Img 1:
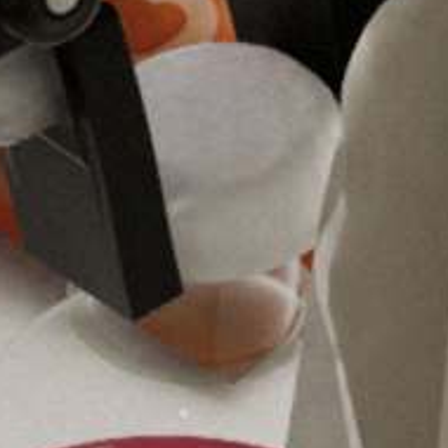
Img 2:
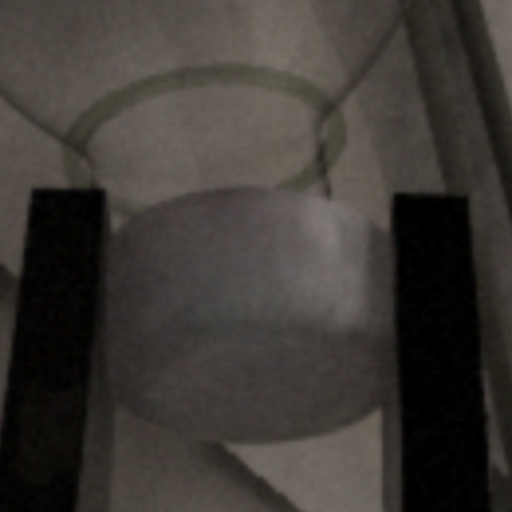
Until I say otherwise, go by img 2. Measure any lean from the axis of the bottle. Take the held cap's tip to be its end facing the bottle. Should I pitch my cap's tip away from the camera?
No.
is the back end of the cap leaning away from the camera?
no
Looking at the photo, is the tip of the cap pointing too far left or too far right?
It's pointing too far right.
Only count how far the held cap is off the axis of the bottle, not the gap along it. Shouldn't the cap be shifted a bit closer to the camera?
Yes
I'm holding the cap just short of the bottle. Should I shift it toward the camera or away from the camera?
I should shift it toward the camera.
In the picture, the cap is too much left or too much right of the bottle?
Too much right
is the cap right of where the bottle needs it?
yes
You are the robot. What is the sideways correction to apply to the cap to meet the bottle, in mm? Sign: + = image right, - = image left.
-2.6 mm
